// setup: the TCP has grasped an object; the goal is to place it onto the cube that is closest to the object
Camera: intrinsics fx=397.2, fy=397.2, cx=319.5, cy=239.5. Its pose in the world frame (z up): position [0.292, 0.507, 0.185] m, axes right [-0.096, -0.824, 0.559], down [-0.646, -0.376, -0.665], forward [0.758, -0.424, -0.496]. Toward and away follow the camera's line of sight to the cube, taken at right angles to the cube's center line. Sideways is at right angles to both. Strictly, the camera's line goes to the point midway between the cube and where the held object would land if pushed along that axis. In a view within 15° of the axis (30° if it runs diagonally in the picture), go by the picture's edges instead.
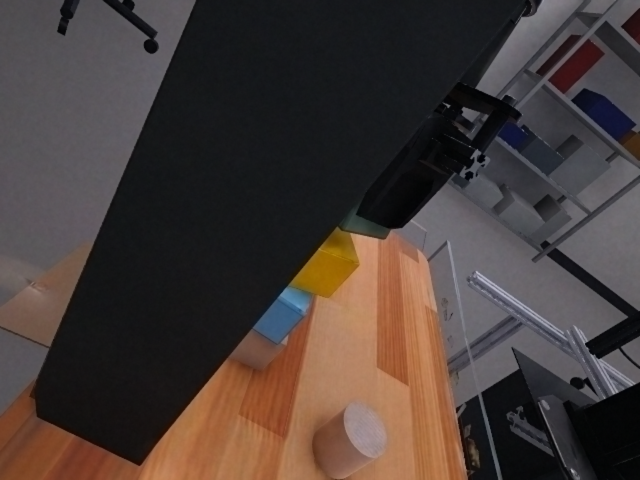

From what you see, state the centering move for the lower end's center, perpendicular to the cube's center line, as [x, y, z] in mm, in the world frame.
[-1.3, 1.4, 0.0]
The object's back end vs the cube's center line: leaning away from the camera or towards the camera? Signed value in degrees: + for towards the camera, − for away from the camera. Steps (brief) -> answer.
If it were straight, the object would be seen about 65° from end-on
It's seen about 74° from end-on
Its back end leans 74 - 65 = 9° away from the camera, so its lower end points towards the camera
Final answer: -9
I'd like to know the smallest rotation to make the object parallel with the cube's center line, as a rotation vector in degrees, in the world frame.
[7, -14, 0]
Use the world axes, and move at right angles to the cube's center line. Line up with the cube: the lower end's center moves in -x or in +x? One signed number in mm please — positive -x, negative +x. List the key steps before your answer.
Move right ≈ -0.6 mm, along [-0.51, -0.86, 0.00]
Move away from the camera ≈ -1.8 mm, along [0.86, -0.51, 0.00]
x: -0.6 × -0.51 + -1.8 × 0.86 = -1.2 mm
Final answer: 1.2
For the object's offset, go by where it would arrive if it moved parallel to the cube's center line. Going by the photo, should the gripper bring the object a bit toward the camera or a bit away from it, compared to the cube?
A bit toward the camera, 1.8 mm.
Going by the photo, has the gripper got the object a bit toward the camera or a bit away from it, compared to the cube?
A bit away from the camera, 1.8 mm.
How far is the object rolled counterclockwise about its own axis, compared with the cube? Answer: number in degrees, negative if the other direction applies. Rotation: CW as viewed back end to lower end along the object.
12
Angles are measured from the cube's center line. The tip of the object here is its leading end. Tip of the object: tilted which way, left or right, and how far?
13° to the right
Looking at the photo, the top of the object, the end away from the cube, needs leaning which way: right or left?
right
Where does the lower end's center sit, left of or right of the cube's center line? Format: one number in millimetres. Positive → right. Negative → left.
0.6
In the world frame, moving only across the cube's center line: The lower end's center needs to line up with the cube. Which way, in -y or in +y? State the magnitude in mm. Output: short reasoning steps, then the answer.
Move right ≈ -0.6 mm, along [-0.51, -0.86, 0.00]
Move away from the camera ≈ -1.8 mm, along [0.86, -0.51, 0.00]
y: -0.6 × -0.86 + -1.8 × -0.51 = 1.4 mm
Final answer: +y, 1.4 mm
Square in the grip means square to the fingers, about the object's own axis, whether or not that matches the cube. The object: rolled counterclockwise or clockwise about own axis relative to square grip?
counterclockwise
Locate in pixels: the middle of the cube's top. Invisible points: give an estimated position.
(334, 237)
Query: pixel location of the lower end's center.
(349, 222)
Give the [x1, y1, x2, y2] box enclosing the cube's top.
[308, 210, 361, 265]
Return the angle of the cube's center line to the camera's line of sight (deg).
62°
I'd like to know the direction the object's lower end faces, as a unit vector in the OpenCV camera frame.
[-0.42, 0.84, 0.34]
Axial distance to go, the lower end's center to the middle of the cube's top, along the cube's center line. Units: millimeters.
11.1 mm
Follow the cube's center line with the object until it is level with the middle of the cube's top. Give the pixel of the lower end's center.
(336, 236)
